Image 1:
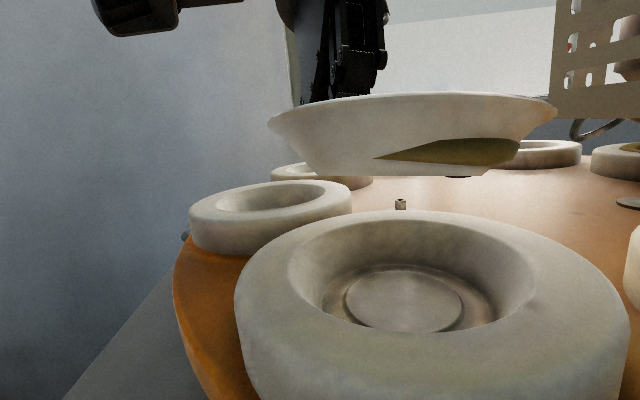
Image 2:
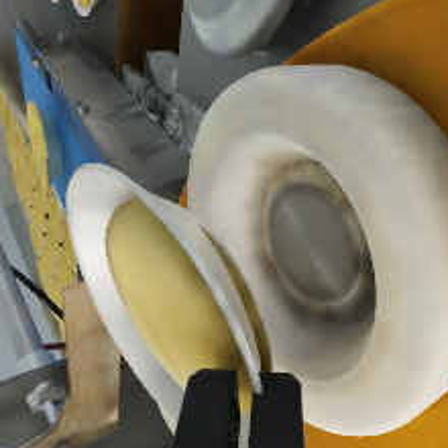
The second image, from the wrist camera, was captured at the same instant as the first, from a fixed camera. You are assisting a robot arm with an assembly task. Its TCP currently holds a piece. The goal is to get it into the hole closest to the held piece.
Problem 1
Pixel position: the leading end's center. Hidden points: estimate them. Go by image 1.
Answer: (394, 175)
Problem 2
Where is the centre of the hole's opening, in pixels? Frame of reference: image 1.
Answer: (399, 256)
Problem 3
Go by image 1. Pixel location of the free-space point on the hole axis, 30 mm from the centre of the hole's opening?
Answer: (396, 164)
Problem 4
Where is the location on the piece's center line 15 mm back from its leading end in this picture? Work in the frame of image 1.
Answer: (395, 124)
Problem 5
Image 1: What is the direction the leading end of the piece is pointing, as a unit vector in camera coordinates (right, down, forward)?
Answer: [0.00, 1.00, 0.09]
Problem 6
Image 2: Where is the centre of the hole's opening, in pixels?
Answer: (275, 260)
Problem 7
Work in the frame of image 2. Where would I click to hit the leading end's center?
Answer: (196, 288)
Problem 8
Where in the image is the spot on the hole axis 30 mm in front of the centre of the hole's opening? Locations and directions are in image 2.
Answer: (182, 291)
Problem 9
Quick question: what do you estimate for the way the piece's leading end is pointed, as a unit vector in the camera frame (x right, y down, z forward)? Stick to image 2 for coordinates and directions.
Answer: [0.72, -0.40, 0.57]
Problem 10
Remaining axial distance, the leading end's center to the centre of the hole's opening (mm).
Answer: 26.5 mm
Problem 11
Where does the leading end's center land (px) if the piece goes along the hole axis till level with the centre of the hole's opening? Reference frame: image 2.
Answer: (277, 261)
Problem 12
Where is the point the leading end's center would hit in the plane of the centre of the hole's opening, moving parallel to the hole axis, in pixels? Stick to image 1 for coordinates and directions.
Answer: (397, 255)
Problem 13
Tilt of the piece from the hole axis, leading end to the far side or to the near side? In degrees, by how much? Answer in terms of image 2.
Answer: Far side, 1°
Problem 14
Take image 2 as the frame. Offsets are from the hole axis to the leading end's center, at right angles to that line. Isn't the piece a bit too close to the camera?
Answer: Yes
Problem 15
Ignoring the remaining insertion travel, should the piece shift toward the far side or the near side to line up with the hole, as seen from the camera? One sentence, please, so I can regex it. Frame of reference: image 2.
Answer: It should shift toward the far side.
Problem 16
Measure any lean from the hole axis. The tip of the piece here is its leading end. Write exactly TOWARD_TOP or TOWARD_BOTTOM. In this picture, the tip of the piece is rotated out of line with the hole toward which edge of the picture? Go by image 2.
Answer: TOWARD_TOP
